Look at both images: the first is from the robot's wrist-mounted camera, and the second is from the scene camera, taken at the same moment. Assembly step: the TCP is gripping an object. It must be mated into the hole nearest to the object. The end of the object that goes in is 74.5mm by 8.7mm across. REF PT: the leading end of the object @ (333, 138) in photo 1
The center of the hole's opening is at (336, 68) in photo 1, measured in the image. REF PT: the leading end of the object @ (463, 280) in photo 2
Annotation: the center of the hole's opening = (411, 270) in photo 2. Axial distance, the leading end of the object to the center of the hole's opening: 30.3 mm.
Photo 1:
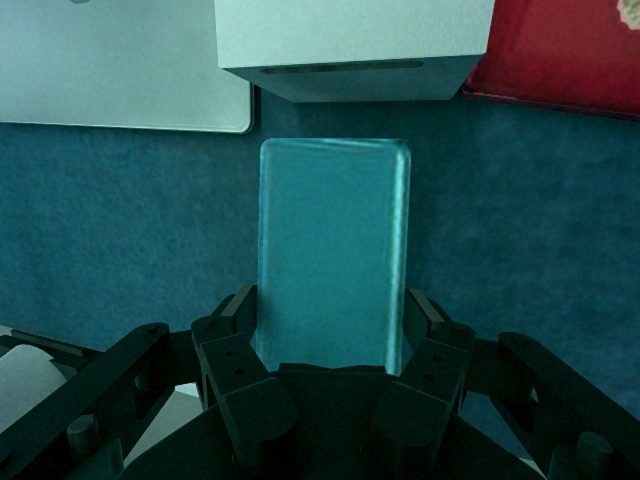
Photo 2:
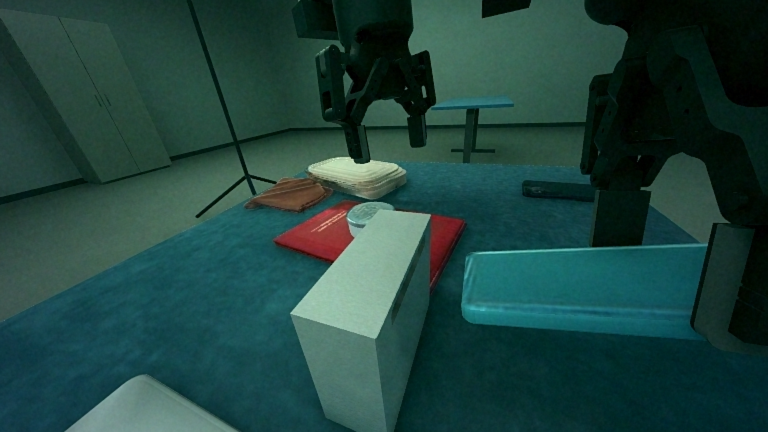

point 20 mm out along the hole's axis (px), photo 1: (334, 115)
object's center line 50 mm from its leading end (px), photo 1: (333, 240)
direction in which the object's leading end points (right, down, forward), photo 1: [-0.01, -1.00, -0.07]
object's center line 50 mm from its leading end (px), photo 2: (567, 278)
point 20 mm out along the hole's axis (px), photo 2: (444, 277)
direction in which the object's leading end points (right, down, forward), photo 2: [-0.93, 0.11, 0.35]
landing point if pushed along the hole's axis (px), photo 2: (411, 271)
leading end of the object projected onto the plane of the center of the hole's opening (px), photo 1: (336, 68)

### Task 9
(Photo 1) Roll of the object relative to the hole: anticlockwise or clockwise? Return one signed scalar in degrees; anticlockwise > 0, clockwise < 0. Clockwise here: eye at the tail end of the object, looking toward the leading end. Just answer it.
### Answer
-15

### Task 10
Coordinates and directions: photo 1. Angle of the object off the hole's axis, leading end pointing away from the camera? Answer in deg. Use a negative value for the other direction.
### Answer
12

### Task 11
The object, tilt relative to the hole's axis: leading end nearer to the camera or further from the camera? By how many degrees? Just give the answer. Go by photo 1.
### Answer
further, 12°

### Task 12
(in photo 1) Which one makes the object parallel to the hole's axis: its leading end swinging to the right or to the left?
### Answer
right

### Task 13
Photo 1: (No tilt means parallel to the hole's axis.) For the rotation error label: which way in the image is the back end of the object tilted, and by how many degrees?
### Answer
Right, 2°

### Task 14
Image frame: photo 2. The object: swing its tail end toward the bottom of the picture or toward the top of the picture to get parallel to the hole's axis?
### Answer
down

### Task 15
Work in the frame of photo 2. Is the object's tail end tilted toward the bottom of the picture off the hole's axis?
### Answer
no
